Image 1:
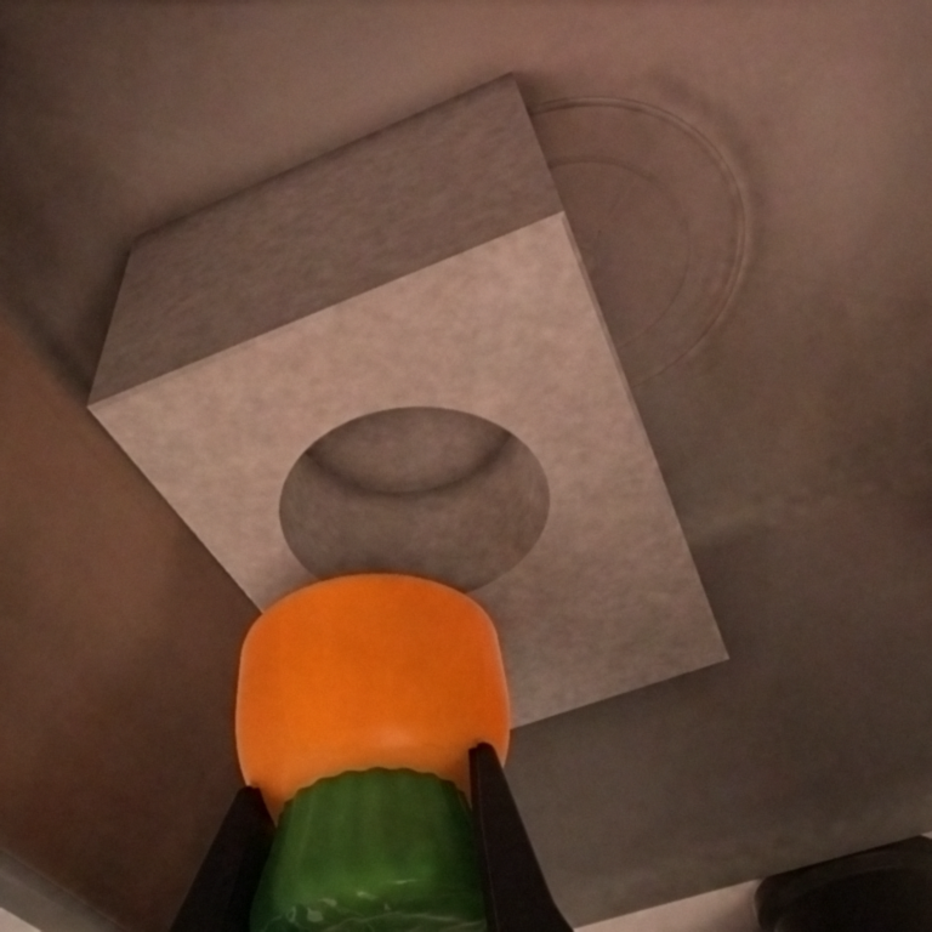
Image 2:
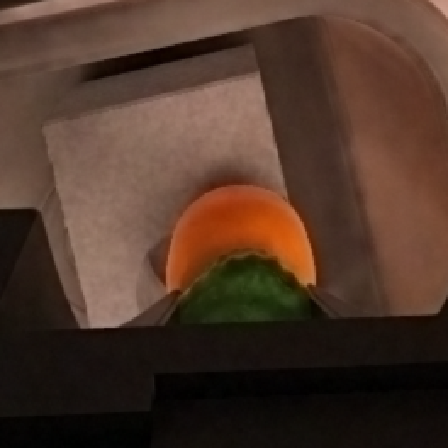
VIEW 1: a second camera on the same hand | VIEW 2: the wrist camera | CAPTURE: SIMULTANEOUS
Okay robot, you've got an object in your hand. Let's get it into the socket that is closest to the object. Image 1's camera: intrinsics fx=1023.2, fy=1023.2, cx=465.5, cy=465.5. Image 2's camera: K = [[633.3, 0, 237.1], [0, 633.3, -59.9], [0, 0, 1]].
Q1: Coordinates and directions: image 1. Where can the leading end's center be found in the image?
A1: (370, 652)

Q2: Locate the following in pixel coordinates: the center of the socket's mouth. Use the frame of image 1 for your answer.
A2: (416, 512)

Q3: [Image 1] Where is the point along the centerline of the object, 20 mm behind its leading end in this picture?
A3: (379, 778)

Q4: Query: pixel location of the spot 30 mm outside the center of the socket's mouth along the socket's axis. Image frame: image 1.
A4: (433, 685)

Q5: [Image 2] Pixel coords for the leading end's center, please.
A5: (240, 252)

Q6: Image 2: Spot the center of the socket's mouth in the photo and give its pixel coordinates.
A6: (202, 290)

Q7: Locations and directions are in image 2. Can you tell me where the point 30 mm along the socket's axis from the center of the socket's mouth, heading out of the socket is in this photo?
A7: (197, 362)

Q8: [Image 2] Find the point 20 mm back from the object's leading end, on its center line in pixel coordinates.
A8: (241, 289)

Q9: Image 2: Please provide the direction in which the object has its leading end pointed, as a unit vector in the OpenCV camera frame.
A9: [-0.01, 0.05, 1.00]

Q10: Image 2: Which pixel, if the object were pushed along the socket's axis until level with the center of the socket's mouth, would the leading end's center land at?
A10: (239, 234)

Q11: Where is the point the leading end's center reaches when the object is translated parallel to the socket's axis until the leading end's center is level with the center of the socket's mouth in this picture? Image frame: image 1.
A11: (368, 599)

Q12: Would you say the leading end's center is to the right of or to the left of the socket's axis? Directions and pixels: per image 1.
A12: Left

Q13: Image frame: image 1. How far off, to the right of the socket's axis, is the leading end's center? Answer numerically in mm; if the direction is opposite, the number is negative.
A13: -7.8

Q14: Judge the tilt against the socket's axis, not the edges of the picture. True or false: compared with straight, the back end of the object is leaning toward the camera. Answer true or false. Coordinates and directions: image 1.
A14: false

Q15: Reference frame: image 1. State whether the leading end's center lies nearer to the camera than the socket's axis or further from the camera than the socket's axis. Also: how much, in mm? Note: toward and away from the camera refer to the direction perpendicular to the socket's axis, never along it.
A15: 17.4 mm further

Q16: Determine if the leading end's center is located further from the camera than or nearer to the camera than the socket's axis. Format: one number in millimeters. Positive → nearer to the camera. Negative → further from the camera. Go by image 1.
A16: -17.4

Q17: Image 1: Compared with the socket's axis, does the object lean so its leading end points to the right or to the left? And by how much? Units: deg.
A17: 1° left

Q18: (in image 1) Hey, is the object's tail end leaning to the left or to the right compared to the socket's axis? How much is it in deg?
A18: 1° right
